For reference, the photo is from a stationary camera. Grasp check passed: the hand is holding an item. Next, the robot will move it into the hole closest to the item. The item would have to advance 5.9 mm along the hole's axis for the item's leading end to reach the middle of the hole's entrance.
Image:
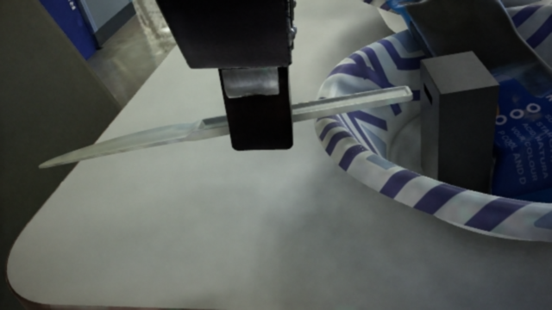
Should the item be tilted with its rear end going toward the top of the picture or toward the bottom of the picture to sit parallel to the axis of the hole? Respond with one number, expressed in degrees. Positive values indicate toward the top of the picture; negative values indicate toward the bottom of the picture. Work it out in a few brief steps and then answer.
Leading end at [410, 92]
50 mm back along its center line: [270, 118]
If it were straight, that would be at [269, 115]
The difference has a component of 3.4 px toward the bottom of the picture
At about 2.77 px/mm, that's 3.4 / 2.77 = 1.2 mm
Its rear end leans asin(1.2 / 50) = 1° that way, so its leading end points toward the top of the picture
Answer: 1

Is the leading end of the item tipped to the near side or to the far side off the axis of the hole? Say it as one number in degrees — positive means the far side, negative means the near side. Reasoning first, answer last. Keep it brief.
If it were straight, the item would be seen about 80° from end-on
It's seen about 81° from end-on
Its rear end leans 81 - 80 = 1° to the far side, so its leading end points to the near side
Answer: -1

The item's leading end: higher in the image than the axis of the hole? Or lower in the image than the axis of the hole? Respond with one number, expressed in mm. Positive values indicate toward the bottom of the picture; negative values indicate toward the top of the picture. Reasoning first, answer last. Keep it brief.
Leading end at [410, 92], hole at [428, 94]
Gap along the axis ≈ 5.9 mm
Pushed straight in, it lands at [427, 89]
Its miss has a component of 4.1 px toward the top of the picture
Scale that way ≈ 2.89 px/mm
Offset = 4.1 / 2.89 = 1.4 mm
Answer: -1.4

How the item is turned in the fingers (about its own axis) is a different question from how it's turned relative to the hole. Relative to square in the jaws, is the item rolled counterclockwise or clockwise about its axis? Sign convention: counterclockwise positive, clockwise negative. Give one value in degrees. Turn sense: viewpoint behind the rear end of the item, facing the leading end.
9

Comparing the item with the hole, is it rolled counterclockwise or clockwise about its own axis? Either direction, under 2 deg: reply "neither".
counterclockwise
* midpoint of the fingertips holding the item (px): [263, 132]
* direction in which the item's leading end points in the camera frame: [0.97, -0.17, -0.15]
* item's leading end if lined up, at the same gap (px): [410, 96]
